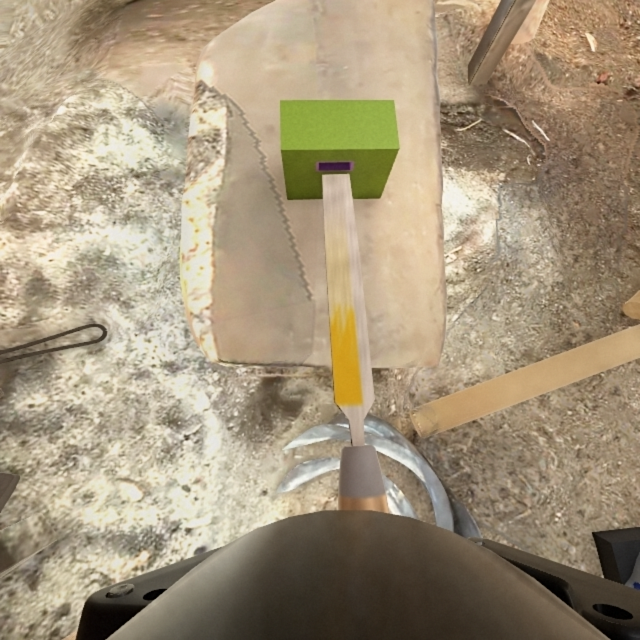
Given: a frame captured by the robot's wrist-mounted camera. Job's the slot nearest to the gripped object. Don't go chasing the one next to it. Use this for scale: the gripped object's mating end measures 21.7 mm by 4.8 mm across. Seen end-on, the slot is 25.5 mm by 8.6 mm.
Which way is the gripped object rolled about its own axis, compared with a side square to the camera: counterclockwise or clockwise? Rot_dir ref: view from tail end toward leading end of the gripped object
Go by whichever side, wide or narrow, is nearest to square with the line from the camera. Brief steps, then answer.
Across its leading end, its midline runs from (321, 177) to (349, 176)
Square to the camera, that would run from (322, 178) to (349, 174)
So it's rolled about 7° clockwise
Final answer: clockwise
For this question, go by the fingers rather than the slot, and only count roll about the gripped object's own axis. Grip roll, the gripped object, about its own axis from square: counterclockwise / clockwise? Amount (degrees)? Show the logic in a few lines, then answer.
Across its leading end, its midline runs from (321, 177) to (349, 176)
Square in the fingers, that would run from (322, 178) to (349, 174)
So it's rolled about 8° clockwise
Final answer: 8 deg clockwise
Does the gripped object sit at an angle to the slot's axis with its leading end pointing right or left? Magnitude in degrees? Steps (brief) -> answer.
Leading end at (335, 176)
50 mm back along its center line: (339, 228)
If it were straight, that would be at (339, 235)
The difference has a component of 1.1 px right
At about 1.39 px/mm, that's 1.1 / 1.39 = 0.8 mm
Its tail end leans asin(0.8 / 50) = 1° that way, so its leading end points left
Final answer: 1 deg left
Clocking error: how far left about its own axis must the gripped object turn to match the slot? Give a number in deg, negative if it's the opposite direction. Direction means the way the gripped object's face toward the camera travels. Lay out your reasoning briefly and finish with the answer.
Across its leading end, its midline runs from (321, 177) to (349, 176)
Matched to the slot, that would run from (321, 176) to (349, 176)
So it's rolled about 2° left
Final answer: -2
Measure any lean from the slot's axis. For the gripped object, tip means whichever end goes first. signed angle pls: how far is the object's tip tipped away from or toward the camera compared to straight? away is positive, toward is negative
+10°
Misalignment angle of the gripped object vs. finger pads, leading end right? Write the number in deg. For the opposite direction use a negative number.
-1
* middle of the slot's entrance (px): (334, 166)
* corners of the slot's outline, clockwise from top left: (318, 162), (351, 162), (350, 170), (318, 170)
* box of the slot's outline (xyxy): [318, 162, 351, 170]
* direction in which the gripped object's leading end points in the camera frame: [-0.04, -0.93, 0.37]
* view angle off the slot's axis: 50 deg
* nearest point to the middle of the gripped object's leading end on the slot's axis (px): (335, 178)
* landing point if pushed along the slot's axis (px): (334, 164)
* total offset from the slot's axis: 2.6 mm
